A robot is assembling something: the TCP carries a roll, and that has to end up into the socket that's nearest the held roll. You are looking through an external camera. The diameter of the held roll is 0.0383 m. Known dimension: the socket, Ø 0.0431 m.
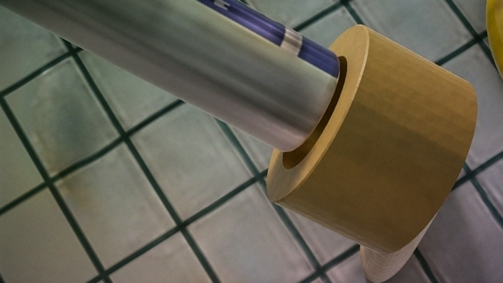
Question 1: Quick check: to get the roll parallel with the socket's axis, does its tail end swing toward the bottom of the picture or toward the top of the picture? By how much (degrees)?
1 deg down
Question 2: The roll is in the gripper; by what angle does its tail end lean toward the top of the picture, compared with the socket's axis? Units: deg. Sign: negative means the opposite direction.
+1
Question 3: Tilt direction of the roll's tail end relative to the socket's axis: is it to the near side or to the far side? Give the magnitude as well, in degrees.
0 deg
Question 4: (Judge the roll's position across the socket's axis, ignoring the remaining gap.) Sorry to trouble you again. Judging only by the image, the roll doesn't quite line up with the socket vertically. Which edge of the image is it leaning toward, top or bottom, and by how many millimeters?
Top, 2 mm
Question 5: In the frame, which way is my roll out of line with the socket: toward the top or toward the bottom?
top
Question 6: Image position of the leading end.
(314, 105)
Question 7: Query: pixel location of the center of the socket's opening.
(313, 112)
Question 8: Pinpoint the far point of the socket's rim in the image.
(300, 105)
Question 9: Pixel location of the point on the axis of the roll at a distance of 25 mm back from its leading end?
(250, 72)
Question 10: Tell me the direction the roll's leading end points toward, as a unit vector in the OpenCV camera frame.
[0.87, 0.45, 0.21]
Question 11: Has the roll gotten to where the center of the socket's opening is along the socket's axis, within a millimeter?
yes
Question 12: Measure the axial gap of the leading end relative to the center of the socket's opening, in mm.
1
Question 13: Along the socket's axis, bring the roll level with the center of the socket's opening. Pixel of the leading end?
(316, 106)
